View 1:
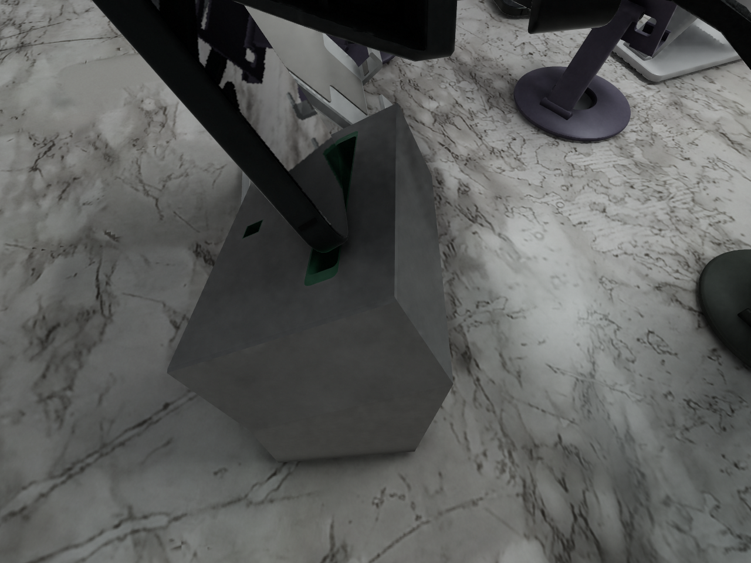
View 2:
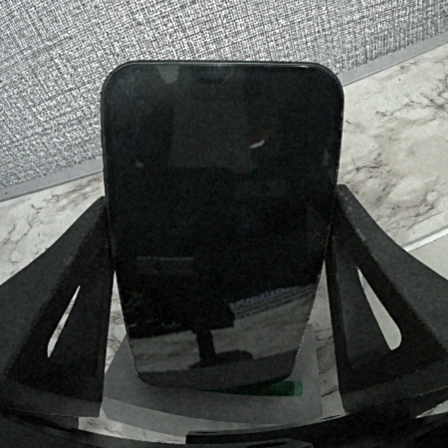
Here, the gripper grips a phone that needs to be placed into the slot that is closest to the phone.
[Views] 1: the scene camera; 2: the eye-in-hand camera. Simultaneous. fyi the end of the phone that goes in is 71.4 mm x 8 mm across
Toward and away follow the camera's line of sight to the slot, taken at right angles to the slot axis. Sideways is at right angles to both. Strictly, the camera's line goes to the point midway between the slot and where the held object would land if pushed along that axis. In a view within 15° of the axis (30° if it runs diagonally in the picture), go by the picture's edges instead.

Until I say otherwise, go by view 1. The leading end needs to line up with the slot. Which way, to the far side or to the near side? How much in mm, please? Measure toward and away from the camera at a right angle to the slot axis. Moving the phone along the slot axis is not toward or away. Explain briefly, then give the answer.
View 1: leading end at [334, 195], slot at [336, 193]
View 2: leading end at [214, 384], slot at [218, 385]
Let g be the gap along the axis, d the offset away from view 1's camera, and s the offset to the right in view 1
s ≈ -0.7 mm
In view 1 it looks -0.1 mm out along the axis: 0.9 g + 0.43 d = -0.1
In view 2 it looks -1.9 mm across the axis (right is positive): 0.94 d + 0.35 s = -1.9
Solving: g = 0.7 mm, d = -1.8 mm
So: 1.8 mm to the far side
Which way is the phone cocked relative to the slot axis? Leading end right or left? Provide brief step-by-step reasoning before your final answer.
Leading end at [334, 195]
50 mm back along its center line: [220, 44]
If it were straight, that would be at [230, 37]
The difference has a component of 11.9 px left
At about 4.09 px/mm, that's 11.9 / 4.09 = 2.9 mm
Its back end leans asin(2.9 / 50) = 3° that way, so its leading end points right
So: Right
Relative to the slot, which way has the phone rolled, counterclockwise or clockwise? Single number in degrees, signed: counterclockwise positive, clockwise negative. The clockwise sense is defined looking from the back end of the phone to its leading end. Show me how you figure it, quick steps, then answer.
Across its leading end, its midline runs from [324, 201] to [344, 188]
Matched to the slot, that would run from [324, 200] to [344, 190]
So it's rolled about 10° counterclockwise
So: 10
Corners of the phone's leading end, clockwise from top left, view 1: [321, 160], [339, 149], [352, 243], [327, 257]
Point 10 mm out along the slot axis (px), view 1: [319, 168]
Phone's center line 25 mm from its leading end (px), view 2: [216, 357]
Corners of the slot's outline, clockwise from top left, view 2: [147, 365], [294, 381], [294, 395], [141, 379]
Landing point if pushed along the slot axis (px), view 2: [214, 384]
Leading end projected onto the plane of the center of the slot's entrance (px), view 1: [335, 196]
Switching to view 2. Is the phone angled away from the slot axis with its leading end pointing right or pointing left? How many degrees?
1° right
